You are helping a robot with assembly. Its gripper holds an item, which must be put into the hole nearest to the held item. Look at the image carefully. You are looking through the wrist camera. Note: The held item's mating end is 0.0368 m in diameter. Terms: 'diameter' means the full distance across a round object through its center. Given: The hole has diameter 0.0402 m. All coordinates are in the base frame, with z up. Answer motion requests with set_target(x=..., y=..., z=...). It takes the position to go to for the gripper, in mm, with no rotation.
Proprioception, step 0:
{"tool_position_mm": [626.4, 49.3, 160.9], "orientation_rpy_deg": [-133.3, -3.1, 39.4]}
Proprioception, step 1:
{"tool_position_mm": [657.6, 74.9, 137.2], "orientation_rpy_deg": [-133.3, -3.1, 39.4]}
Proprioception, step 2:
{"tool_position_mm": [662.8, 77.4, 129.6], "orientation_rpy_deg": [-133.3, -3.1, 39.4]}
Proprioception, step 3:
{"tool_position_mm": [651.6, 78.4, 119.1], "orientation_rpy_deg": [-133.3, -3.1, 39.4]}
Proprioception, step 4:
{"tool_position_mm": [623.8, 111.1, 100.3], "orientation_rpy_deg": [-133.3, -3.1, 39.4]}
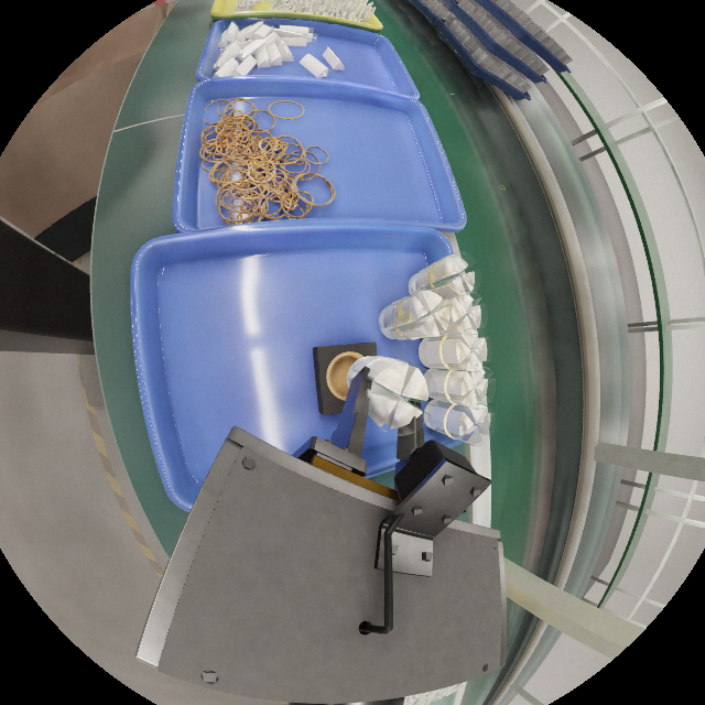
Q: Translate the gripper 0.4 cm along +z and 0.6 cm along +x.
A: set_target(x=629.8, y=111.1, z=104.3)
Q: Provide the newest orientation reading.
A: [-133.3, -3.1, 39.4]
